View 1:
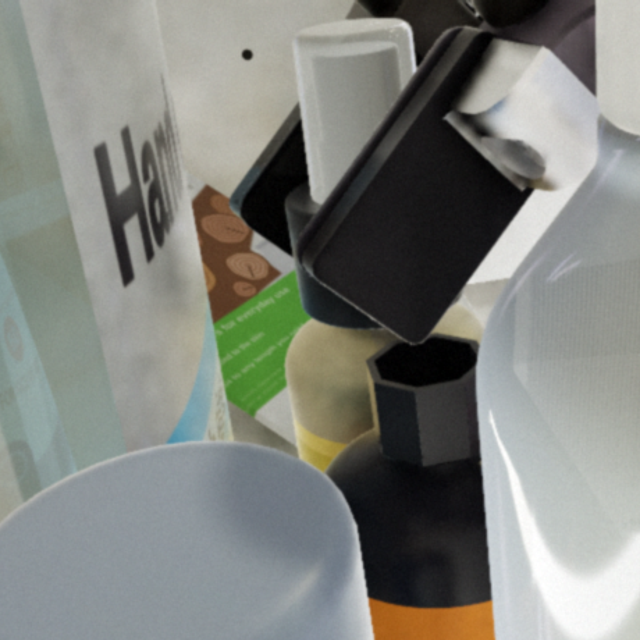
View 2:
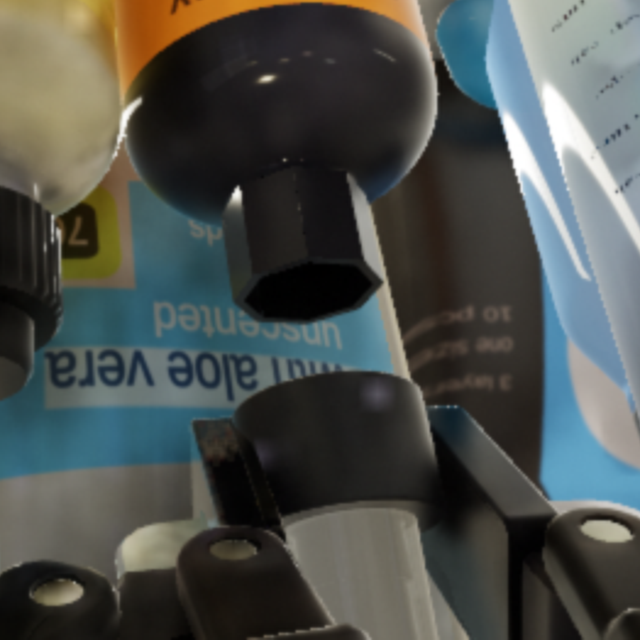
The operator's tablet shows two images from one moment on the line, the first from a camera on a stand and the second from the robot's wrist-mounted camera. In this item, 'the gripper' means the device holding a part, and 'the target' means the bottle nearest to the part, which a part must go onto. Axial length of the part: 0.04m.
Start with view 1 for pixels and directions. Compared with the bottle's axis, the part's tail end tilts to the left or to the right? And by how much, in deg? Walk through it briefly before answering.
Leading end at (383, 294)
30 mm back along its center line: (360, 101)
If it were straight, that would be at (360, 100)
The difference has a component of 0.5 px to the left
At about 7.06 px/mm, that's 0.5 / 7.06 = 0.1 mm
Its tail end leans asin(0.1 / 30) = 0° that way
Final answer: 0 degrees

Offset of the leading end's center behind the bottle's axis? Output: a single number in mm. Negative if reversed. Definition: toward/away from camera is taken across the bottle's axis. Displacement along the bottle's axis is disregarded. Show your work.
View 1: leading end at (383, 294), bottle at (426, 360)
View 2: leading end at (324, 405), bottle at (308, 292)
Let g be the gap along the axis, d the offset away from view 1's camera, and s the offset to the right in view 1
s ≈ -5.7 mm
In view 1 it looks 10.9 mm out along the axis: 0.89 g + 0.46 d + 0.01 s = 10.9
In view 2 it looks -0.5 mm across the axis (right is positive): -0.81 d + 0.59 s = -0.5
Solving: g = 14.1 mm, d = -3.5 mm
Final answer: -3.5
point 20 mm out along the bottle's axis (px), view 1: (415, 247)
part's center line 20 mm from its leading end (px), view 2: (351, 550)
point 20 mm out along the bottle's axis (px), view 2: (332, 428)
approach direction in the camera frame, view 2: [-0.07, -0.87, 0.49]
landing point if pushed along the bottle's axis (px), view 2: (308, 313)
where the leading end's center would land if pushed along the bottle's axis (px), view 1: (392, 374)
